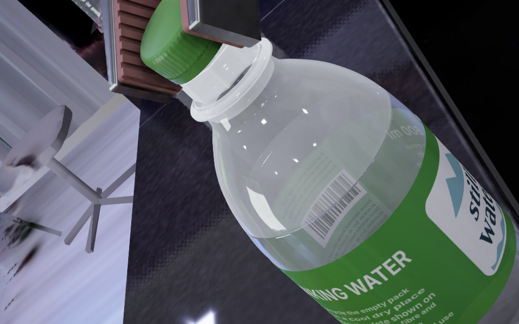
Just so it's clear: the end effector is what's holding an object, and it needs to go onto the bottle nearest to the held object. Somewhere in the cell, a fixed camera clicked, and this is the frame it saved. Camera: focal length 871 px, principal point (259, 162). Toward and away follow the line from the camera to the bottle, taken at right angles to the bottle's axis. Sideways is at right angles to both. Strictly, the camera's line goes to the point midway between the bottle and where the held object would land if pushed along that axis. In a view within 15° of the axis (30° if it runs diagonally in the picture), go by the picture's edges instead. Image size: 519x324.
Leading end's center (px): (203, 38)
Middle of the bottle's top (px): (205, 54)
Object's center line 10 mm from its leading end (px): (173, 19)
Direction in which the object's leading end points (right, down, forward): [0.76, 0.45, 0.47]
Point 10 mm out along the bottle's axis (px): (180, 30)
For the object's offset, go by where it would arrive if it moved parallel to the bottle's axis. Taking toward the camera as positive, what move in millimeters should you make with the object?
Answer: -5.7 mm
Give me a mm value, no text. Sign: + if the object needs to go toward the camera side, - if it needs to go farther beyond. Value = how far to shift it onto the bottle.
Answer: -5.7
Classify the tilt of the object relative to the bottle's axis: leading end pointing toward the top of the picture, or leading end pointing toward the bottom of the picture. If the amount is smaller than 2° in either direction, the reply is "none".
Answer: Up
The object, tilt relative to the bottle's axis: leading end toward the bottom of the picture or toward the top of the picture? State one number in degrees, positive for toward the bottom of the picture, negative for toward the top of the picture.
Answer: -11
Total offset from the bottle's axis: 0.63 cm
